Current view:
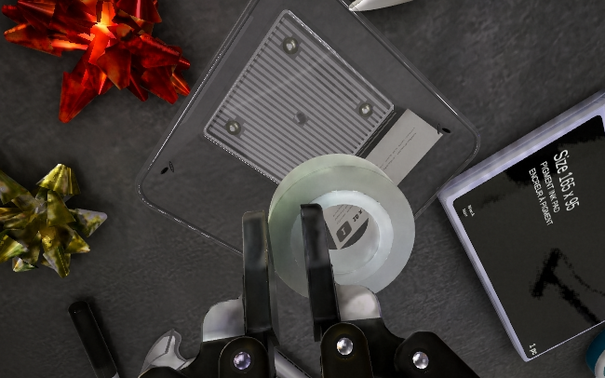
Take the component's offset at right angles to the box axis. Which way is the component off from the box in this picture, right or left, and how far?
Right, 0.8 mm
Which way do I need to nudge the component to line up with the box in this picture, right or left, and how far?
Left, 0.8 mm
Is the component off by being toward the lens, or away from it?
Away from the lens, 21.1 mm.
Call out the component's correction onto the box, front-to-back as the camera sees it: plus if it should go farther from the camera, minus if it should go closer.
-21.1 mm
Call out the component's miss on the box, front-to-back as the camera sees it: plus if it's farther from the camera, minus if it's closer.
+21.1 mm
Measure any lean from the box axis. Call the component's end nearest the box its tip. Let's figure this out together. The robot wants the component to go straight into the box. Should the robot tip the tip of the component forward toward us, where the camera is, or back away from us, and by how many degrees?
Forward toward us, 7 degrees.
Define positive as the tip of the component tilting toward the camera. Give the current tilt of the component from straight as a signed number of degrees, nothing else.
-7
